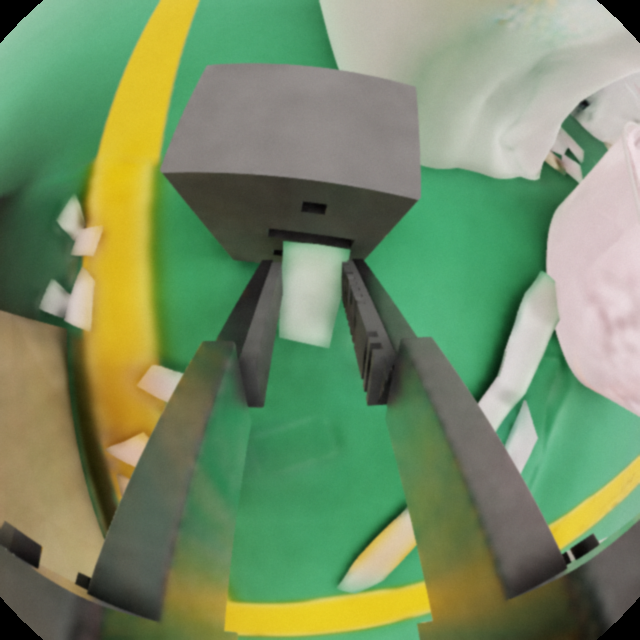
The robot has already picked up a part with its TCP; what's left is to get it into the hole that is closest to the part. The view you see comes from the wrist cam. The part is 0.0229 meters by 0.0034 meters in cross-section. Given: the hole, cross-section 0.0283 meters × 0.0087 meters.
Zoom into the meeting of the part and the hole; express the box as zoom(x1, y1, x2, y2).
zoom(210, 180, 400, 370)
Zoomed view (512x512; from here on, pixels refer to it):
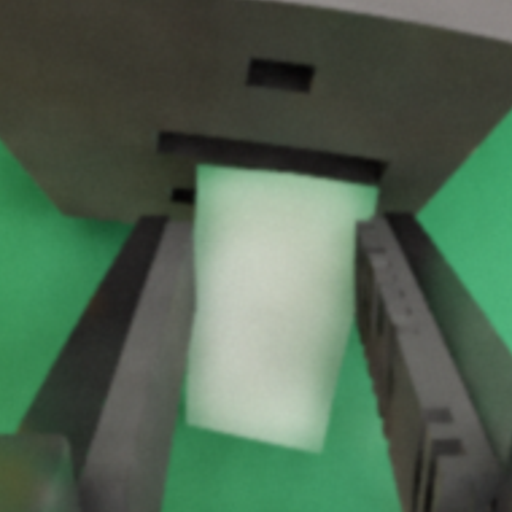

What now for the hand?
Tilt the part's tail end 12 degrees towards the camera, pivoting on its leading end. Roll it 7 degrees clockwise, as seen from its tail end. Move the part 2.7 mm left and 4.8 mm towards the camera. Then slide it straight in.

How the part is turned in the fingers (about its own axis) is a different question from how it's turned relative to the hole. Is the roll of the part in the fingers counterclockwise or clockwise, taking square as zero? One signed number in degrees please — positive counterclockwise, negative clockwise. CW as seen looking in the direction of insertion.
7

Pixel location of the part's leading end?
[288, 174]

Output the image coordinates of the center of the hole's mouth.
[268, 155]

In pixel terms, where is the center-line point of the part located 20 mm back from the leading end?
[266, 329]

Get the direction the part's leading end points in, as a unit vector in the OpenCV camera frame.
[0.14, -0.98, -0.15]

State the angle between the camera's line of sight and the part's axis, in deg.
84

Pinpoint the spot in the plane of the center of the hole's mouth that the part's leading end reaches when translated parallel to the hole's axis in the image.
[289, 170]

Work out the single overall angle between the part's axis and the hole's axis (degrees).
12
